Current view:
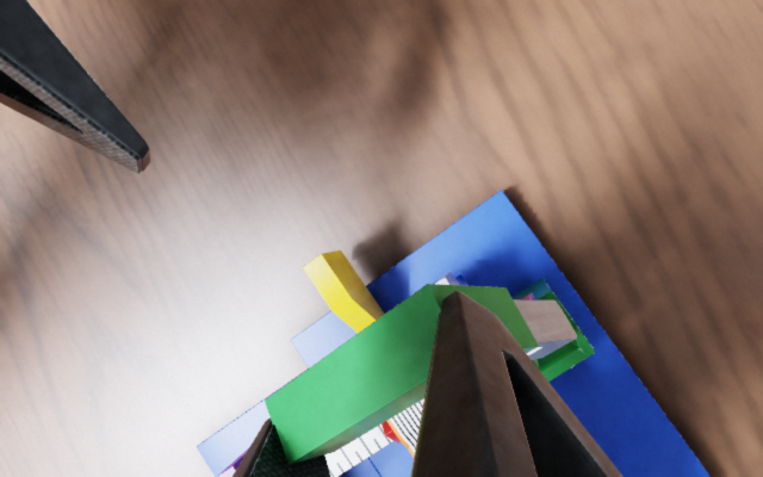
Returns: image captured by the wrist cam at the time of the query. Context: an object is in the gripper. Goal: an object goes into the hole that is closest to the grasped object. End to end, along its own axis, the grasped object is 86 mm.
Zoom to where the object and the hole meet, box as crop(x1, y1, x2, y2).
crop(480, 270, 650, 440)
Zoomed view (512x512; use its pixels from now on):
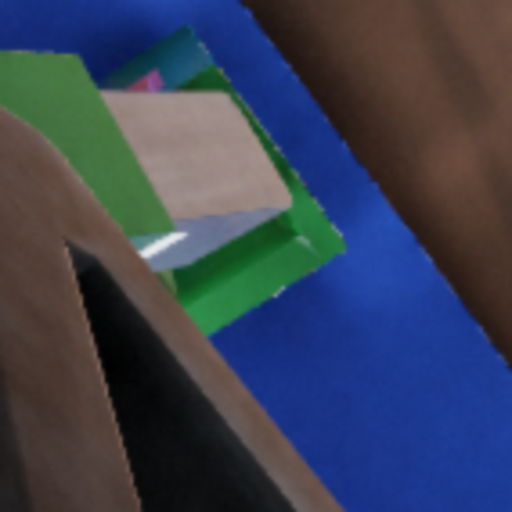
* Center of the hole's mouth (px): [193, 211]
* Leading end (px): [225, 177]
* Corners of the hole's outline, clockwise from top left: [93, 192], [211, 115], [296, 231], [176, 307]
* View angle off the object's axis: 20.9°
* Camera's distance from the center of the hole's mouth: 22.1 cm
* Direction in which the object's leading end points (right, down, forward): [0.60, 0.09, 0.80]
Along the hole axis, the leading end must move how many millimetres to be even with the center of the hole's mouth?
Hard to tell when looking along the axis: roughly 0 to 16 mm. A look from the side would help.
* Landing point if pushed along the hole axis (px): [219, 163]
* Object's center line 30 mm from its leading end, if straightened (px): [252, 232]
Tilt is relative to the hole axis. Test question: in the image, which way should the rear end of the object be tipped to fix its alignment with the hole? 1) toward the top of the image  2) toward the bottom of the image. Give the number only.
2
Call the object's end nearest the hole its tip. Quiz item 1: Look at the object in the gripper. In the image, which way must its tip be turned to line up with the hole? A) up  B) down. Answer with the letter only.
A
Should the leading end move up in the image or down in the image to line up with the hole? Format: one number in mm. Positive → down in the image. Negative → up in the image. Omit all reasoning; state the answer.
6
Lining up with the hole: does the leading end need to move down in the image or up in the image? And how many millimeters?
Down, 6 mm
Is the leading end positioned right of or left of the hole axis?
Right
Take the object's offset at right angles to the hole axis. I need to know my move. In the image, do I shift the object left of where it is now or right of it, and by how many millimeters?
Left of it, 3 mm
